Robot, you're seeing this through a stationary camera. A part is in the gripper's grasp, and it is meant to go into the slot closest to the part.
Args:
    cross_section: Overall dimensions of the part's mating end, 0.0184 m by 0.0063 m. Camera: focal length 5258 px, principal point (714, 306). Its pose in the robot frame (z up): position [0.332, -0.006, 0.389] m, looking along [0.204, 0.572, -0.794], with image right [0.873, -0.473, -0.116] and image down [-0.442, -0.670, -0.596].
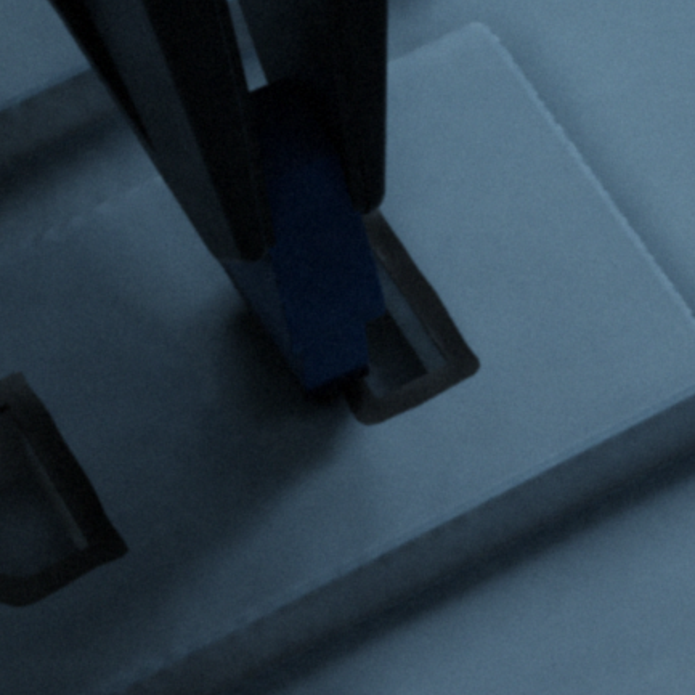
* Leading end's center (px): (292, 315)
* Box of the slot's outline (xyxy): [283, 219, 449, 400]
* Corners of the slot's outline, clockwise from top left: (283, 255), (355, 219), (449, 363), (375, 400)
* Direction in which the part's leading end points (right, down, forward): [0.00, 0.60, 0.80]
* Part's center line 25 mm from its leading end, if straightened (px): (240, 143)
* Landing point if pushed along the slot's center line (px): (298, 335)
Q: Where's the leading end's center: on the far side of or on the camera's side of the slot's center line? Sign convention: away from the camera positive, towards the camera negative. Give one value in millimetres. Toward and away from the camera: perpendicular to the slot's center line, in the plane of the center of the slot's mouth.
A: -1
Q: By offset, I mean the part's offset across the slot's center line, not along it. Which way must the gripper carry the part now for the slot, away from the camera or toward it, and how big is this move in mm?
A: Away from the camera, 1 mm.
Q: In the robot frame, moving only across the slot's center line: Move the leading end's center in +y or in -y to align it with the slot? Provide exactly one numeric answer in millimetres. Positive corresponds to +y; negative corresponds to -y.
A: -1
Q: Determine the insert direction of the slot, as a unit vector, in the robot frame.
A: [0.00, 0.00, -1.00]
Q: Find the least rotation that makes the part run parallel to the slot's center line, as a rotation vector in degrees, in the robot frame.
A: [-3, -6, 0]
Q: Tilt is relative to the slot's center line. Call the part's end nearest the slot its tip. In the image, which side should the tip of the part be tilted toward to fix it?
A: Right
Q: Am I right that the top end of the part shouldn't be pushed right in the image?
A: Yes
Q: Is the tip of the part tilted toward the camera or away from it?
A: away
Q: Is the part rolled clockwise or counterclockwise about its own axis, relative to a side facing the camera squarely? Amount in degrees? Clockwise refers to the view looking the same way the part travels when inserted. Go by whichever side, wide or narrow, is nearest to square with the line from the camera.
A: Counterclockwise, 21°
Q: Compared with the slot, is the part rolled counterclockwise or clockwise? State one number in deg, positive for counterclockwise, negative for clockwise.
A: 0
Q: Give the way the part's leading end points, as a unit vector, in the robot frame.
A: [-0.10, 0.06, -0.99]
